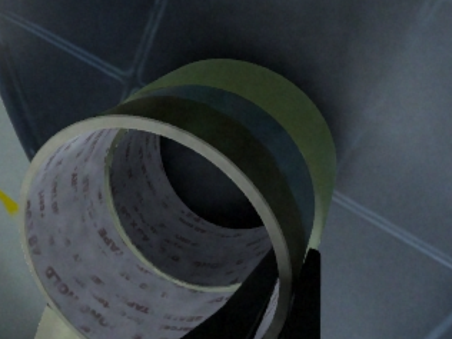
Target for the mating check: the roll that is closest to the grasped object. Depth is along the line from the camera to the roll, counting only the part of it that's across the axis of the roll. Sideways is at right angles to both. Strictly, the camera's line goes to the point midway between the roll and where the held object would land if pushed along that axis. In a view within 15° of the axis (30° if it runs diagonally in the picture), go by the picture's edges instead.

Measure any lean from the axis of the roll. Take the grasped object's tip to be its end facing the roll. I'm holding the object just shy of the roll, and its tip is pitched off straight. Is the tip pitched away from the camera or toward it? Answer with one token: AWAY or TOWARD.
AWAY

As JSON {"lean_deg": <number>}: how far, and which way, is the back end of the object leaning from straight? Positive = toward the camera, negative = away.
{"lean_deg": 6}

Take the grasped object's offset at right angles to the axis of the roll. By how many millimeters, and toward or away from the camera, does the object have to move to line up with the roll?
8.1 mm away from the camera.

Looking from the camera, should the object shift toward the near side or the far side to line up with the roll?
Far side

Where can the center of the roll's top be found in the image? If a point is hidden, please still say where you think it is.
(194, 209)

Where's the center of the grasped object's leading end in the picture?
(197, 200)

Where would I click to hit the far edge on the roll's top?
(142, 276)

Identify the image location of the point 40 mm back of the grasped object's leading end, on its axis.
(150, 252)

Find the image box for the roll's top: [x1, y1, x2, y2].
[88, 86, 323, 305]

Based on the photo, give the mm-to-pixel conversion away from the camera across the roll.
2.1

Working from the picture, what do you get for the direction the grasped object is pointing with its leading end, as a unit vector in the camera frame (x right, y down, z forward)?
[0.35, -0.27, 0.90]

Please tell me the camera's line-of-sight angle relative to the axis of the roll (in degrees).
38 degrees

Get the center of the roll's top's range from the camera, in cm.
17.6 cm

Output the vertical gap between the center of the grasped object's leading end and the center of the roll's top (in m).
0.0053 m

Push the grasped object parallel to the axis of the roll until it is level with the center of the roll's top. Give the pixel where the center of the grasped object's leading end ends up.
(202, 194)
